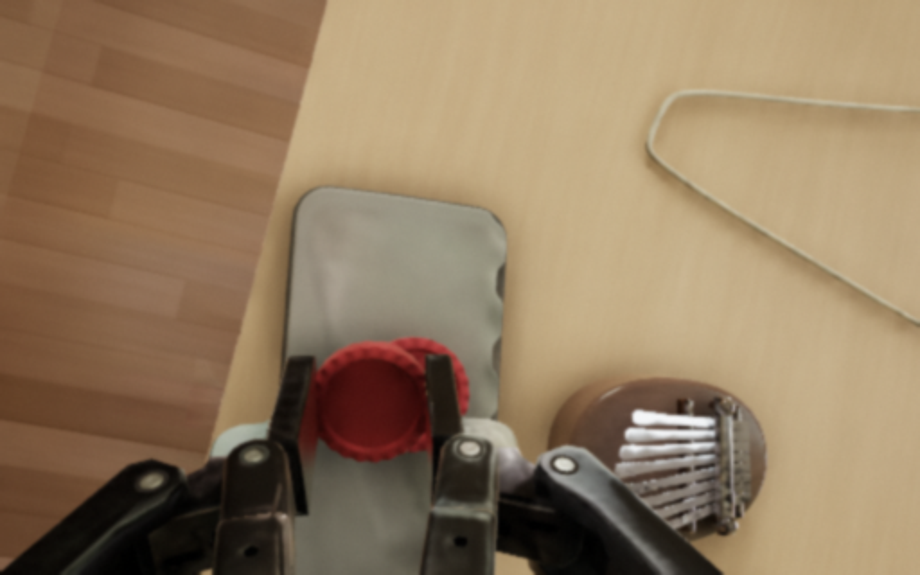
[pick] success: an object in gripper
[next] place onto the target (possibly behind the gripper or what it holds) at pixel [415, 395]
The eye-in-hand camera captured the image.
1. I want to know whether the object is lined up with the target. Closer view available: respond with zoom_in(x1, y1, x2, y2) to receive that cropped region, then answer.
zoom_in(190, 180, 530, 520)
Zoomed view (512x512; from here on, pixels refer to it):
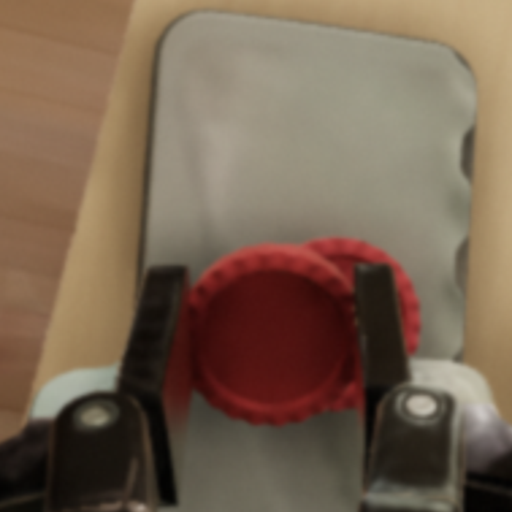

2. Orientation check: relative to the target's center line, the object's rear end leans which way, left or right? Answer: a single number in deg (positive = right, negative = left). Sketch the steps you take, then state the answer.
Leading end at (273, 328)
10 mm back along its center line: (271, 350)
If it were straight, that would be at (282, 334)
The difference has a component of 11.0 px left
At about 5.91 px/mm, that's 11.0 / 5.91 = 1.9 mm
Its rear end leans asin(1.9 / 10) = 11° that way, so its leading end points right
Final answer: -11

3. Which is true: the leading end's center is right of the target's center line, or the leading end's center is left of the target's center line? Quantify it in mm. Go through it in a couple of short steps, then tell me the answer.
Leading end at (273, 328), target at (339, 324)
Gap along the axis ≈ 5.3 mm
Pushed straight on, it lands at (268, 325)
Its miss has a component of 70.5 px left
Scale that way ≈ 5.39 px/mm
Offset = 70.5 / 5.39 = 13.1 mm
Final answer: Left, 13.1 mm

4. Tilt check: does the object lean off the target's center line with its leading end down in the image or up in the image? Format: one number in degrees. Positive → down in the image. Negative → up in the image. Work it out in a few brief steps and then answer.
Leading end at (273, 328)
10 mm back along its center line: (271, 350)
If it were straight, that would be at (282, 334)
The difference has a component of 15.8 px down in the image
At about 5.98 px/mm, that's 15.8 / 5.98 = 2.6 mm
Its rear end leans asin(2.6 / 10) = 15° that way, so its leading end points up in the image
Final answer: -15

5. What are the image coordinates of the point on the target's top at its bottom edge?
(338, 412)

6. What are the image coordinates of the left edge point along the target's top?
(252, 327)

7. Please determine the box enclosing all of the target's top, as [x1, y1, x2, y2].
[252, 237, 421, 412]

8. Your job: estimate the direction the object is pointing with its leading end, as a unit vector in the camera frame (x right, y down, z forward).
[-0.08, -0.23, 0.97]

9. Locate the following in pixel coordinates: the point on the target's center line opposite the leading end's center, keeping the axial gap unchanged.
(345, 327)

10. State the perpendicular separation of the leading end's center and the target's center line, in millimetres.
13.1 mm
